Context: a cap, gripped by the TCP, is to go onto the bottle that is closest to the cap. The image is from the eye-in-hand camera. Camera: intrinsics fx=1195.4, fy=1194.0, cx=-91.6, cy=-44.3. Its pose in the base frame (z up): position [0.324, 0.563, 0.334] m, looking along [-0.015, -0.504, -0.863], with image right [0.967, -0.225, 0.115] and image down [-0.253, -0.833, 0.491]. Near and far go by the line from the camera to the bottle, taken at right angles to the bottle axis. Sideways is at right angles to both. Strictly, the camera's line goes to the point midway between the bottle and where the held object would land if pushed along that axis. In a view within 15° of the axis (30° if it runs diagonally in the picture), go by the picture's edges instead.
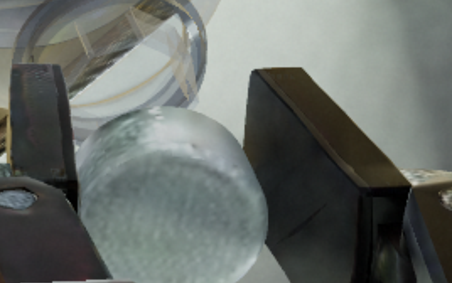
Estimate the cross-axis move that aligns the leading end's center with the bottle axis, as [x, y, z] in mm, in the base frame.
[-0.7, 9.4, 0.0]
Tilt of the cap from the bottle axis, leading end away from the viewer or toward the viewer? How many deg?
6.1 degrees away
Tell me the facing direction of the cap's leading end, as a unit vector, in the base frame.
[0.10, -0.09, -0.99]
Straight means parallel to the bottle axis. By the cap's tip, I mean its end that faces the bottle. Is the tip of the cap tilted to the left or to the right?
The tip is tilted to the right.
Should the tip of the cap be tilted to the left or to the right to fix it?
The tip should be tilted to the left.
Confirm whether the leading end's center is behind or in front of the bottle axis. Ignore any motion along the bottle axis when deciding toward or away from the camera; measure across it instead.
Behind
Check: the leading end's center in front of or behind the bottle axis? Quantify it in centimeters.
0.9 cm behind
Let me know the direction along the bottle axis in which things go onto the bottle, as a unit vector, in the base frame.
[0.00, 0.00, -1.00]
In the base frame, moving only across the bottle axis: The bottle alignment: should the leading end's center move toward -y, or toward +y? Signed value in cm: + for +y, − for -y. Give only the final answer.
0.9
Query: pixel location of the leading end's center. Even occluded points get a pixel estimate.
(157, 186)
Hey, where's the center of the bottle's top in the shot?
(126, 99)
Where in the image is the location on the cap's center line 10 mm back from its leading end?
(171, 232)
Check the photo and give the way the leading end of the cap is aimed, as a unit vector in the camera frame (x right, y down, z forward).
[0.00, -0.44, 0.90]
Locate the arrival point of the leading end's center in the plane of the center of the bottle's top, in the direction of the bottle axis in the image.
(140, 148)
